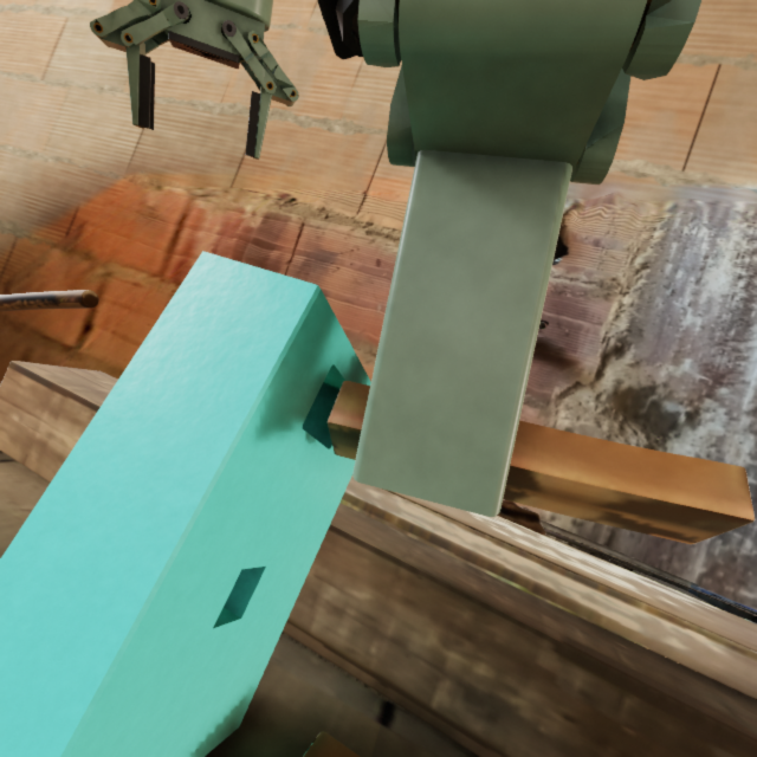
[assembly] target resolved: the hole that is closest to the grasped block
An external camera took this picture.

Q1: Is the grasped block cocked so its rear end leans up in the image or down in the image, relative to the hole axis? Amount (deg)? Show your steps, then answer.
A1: Leading end at [336, 418]
50 mm back along its center line: [585, 478]
If it were straight, that would be at [582, 518]
The difference has a component of 38.6 px up in the image
At about 5.52 px/mm, that's 38.6 / 5.52 = 7.0 mm
Its rear end leans asin(7.0 / 50) = 8° that way, so its leading end points down in the image
=> Up, 8°
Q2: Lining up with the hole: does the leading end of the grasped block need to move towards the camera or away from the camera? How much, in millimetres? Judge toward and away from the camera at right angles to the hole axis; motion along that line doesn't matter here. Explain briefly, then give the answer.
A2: Leading end at [336, 418], hole at [331, 410]
Gap along the axis ≈ 5.8 mm
Pushed straight in, it lands at [313, 409]
Its miss has a component of 16.7 px towards the camera
Scale that way ≈ 1.73 px/mm
Offset = 16.7 / 1.73 = 9.7 mm
=> Away, 9.7 mm
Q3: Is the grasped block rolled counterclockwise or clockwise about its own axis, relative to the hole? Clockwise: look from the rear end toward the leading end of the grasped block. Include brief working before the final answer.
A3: Across its leading end, its midline runs from [328, 439] to [344, 398]
Matched to the hole, that would run from [329, 441] to [343, 396]
So it's rolled about 14° clockwise
=> Clockwise
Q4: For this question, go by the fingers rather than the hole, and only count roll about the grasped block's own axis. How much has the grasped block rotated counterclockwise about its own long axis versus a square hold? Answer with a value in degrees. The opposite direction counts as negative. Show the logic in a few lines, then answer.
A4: Across its leading end, its midline runs from [328, 439] to [344, 398]
Square in the fingers, that would run from [331, 442] to [342, 394]
So it's rolled about 28° clockwise
=> -28
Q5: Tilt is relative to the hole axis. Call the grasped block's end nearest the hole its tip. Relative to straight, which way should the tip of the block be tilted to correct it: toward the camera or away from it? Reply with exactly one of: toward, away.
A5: away
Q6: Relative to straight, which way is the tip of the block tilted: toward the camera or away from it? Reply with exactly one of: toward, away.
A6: toward
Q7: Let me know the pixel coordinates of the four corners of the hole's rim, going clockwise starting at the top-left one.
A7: [333, 362], [355, 395], [329, 450], [300, 428]
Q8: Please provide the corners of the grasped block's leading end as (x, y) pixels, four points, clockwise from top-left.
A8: [339, 377], [348, 416], [333, 455], [321, 421]
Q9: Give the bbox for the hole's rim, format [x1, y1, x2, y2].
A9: [300, 362, 355, 450]
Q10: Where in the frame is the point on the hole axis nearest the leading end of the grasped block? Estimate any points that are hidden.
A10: [352, 418]
